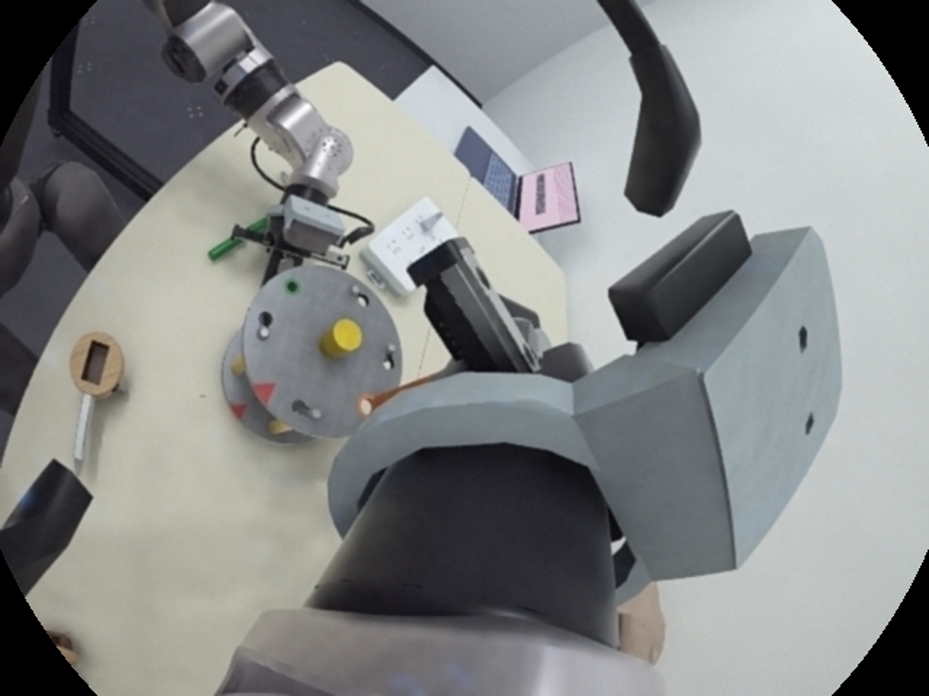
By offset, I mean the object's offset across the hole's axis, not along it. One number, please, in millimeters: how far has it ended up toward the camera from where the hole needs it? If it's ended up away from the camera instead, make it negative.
+4.4 mm
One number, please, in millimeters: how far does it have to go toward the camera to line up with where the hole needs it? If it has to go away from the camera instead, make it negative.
-4.4 mm
